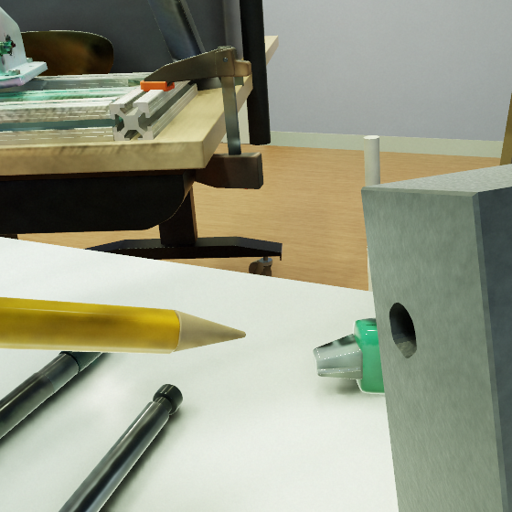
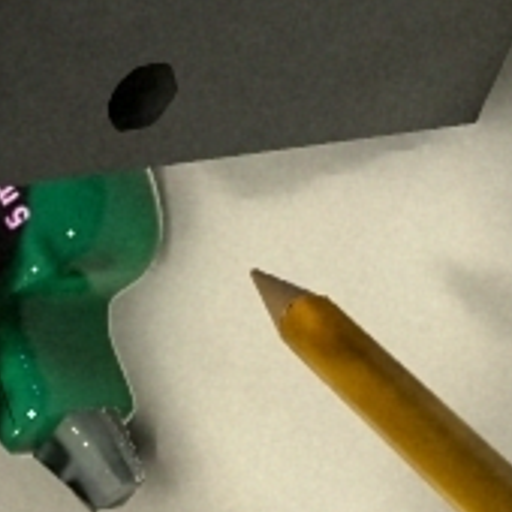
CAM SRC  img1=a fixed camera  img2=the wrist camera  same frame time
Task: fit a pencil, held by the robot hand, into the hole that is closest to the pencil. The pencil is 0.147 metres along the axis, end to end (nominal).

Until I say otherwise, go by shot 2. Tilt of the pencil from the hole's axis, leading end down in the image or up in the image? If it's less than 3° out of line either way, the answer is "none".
none
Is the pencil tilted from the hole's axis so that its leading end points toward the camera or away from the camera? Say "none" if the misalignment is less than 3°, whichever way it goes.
Away
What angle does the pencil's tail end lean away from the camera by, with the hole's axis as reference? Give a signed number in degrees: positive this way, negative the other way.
-23
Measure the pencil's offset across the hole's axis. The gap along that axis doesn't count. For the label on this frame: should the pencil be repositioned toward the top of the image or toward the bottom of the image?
Top
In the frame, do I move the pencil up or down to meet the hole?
up
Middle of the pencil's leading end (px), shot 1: (245, 334)
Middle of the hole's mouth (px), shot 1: (402, 330)
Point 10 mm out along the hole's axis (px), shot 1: (351, 341)
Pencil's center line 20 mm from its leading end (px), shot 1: (136, 329)
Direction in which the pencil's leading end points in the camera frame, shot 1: [0.85, 0.14, 0.51]
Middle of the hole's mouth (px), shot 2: (143, 97)
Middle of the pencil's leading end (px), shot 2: (252, 271)
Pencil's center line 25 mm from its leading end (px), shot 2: (354, 366)
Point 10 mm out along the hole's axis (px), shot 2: (195, 146)
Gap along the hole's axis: 27.6 mm
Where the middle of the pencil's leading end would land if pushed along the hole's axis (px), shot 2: (107, 132)
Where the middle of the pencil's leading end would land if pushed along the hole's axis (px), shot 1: (388, 304)
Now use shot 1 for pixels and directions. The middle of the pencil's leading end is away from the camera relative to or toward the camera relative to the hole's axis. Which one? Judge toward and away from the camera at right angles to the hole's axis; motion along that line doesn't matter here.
Away
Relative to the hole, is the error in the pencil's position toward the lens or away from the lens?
Away from the lens
